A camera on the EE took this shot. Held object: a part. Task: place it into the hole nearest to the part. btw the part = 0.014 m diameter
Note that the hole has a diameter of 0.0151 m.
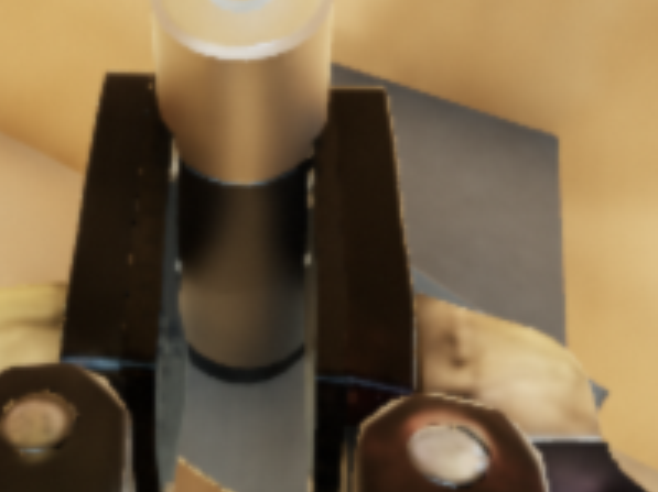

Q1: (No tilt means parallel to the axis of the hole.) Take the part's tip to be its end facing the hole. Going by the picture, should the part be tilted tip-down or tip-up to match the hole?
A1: tip-up
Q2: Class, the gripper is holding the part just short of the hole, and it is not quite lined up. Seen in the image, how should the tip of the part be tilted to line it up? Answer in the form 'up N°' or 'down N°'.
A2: up 23°
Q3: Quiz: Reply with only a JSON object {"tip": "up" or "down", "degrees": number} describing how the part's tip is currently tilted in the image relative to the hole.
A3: {"tip": "down", "degrees": 23}
